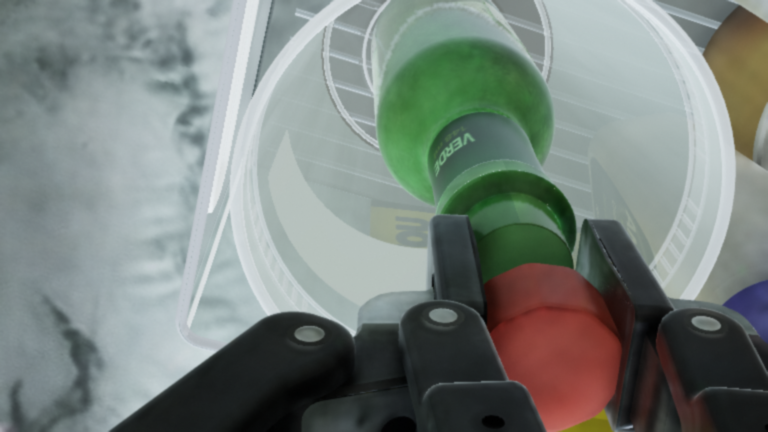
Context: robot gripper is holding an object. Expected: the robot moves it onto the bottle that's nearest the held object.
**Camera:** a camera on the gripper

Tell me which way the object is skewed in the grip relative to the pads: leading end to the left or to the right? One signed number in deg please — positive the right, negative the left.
0
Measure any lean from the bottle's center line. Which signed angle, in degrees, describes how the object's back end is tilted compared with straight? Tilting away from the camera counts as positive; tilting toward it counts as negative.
-2°
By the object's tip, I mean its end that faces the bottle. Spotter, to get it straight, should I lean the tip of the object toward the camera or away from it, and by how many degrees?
Toward the camera, 2°
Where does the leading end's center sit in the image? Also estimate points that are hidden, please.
[534, 324]
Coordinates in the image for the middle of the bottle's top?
[518, 274]
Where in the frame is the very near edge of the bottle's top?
[502, 226]
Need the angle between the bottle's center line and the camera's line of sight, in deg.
30°
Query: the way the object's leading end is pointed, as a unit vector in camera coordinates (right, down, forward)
[-0.01, -0.40, 0.92]
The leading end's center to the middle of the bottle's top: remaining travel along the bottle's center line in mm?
14.2 mm
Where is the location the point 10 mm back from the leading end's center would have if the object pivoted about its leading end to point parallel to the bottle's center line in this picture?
[546, 357]
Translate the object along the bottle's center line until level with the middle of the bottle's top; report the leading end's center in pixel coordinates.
[521, 283]
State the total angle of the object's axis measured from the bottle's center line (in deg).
2°
